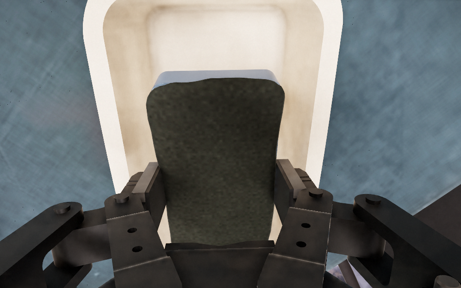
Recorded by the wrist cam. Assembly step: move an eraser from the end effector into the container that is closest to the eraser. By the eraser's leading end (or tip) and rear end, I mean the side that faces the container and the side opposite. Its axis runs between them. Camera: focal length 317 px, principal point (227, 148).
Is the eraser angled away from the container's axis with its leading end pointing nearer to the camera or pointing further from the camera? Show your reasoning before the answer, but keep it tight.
If it were straight, the eraser would be seen about 32° from end-on
It's seen about 37° from end-on
Its rear end leans 37 - 32 = 5° further from the camera, so its leading end points nearer to the camera
Answer: Nearer
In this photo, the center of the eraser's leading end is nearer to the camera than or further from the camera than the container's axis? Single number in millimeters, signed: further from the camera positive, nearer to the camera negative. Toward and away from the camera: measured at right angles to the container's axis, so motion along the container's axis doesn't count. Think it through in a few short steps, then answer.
Leading end at (219, 166), container at (217, 151)
Gap along the axis ≈ 6.8 mm
Pushed straight in, it lands at (219, 160)
Its miss has a component of 8.6 px further from the camera
Scale that way ≈ 1.57 px/mm
Offset = 8.6 / 1.57 = 5.5 mm
Answer: 5.5
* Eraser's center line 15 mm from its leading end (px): (219, 184)
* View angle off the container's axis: 29°
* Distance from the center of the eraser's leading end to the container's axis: 5.6 mm
